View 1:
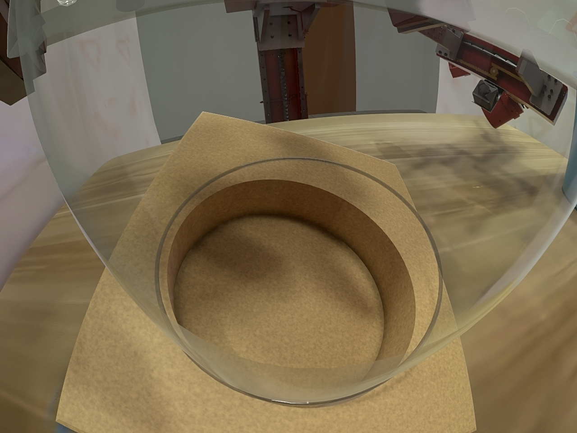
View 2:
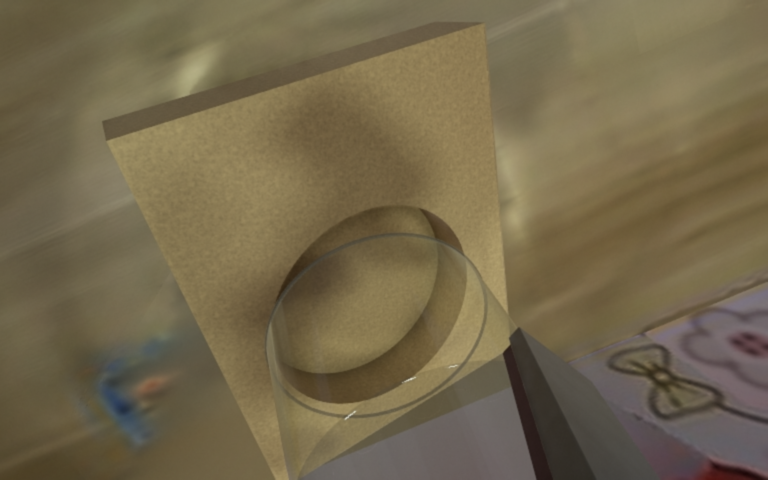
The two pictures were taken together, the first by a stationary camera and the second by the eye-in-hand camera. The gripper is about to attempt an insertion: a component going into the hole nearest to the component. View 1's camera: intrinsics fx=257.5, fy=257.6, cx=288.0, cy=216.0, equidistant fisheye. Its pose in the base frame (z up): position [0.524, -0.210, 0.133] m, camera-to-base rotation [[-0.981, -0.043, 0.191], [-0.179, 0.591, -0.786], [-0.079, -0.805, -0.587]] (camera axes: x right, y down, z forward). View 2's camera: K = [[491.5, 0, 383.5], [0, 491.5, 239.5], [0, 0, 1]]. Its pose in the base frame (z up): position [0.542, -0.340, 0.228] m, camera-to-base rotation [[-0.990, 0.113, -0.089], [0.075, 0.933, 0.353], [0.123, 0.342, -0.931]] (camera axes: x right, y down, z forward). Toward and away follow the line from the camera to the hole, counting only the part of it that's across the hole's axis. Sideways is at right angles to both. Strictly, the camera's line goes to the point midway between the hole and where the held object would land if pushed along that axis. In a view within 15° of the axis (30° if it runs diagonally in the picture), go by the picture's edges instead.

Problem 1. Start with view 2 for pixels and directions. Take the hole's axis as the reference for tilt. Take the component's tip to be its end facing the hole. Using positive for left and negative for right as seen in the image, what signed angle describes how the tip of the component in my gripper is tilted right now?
-14°

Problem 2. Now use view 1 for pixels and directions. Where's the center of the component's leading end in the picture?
(303, 244)

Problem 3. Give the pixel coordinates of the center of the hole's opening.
(307, 267)

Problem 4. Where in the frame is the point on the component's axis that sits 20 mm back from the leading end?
(310, 181)

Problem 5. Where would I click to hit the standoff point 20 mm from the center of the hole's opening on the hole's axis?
(336, 220)

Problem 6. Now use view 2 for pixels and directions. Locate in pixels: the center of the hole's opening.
(378, 310)

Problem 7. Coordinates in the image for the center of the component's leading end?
(381, 333)

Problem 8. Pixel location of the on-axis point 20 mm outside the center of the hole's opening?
(409, 340)

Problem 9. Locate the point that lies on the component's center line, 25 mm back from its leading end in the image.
(405, 389)

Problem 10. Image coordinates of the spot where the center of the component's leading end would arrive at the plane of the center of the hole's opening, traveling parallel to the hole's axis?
(367, 318)

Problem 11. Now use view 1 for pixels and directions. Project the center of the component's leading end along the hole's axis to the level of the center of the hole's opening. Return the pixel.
(291, 266)

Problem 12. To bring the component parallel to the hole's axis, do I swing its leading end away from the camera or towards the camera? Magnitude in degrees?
8 deg towards

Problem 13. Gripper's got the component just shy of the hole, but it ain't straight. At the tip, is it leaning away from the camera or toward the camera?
Away
